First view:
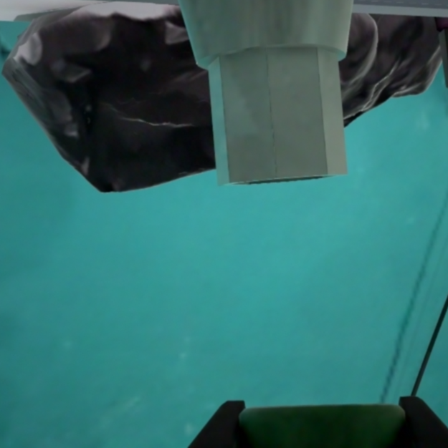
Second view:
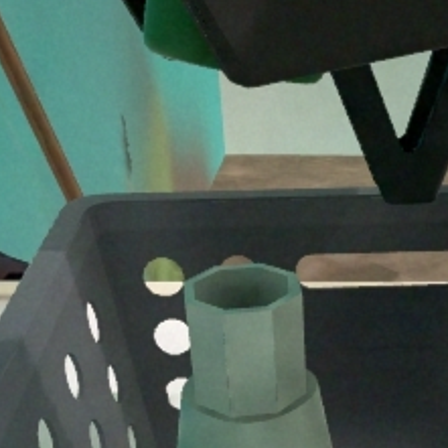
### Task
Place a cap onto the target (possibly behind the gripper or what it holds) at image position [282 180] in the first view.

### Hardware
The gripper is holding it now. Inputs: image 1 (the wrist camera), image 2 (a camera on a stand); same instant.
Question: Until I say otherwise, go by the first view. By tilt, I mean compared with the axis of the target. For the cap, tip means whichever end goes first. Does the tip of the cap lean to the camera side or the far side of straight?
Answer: It leans to the far side, by 15°.

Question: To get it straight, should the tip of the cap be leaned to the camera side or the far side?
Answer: Lean it 15° to the camera side.

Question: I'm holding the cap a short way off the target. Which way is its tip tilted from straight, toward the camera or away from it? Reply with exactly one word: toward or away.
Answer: away

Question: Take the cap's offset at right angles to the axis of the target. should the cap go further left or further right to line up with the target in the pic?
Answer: further left

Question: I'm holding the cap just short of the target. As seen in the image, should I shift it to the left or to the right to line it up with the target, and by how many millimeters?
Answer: To the left, 2.8 mm

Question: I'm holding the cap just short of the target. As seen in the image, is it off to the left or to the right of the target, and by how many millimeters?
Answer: To the right, 2.8 mm

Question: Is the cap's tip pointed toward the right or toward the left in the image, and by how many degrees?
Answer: Toward the right, 4°
